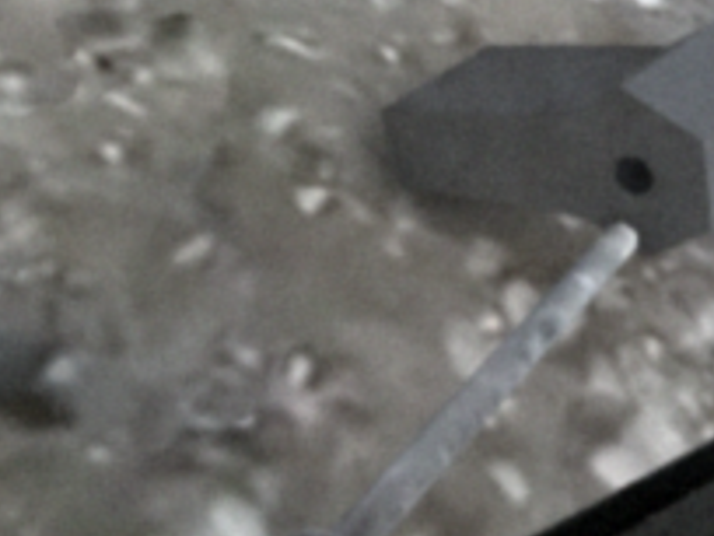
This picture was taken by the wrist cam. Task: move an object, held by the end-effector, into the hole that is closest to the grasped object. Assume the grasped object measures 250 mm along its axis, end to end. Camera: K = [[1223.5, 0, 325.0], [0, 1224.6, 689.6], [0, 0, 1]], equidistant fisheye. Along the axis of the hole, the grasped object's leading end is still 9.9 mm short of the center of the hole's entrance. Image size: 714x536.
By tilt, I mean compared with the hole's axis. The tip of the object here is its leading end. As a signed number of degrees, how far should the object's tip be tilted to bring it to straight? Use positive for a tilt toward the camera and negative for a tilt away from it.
+8°
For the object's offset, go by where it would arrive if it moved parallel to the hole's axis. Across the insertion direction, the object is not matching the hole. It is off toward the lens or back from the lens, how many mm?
Back from the lens, 9 mm.
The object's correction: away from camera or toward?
Toward the camera.
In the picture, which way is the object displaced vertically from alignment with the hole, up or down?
Down
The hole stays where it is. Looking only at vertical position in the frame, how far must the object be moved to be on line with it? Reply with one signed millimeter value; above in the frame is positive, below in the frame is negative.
+10 mm
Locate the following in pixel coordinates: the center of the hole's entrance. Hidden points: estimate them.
[633, 175]
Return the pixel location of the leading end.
[622, 238]
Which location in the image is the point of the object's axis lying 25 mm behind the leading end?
[583, 279]
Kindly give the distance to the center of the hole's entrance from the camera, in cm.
31.5 cm
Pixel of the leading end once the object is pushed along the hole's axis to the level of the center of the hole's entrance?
[640, 221]
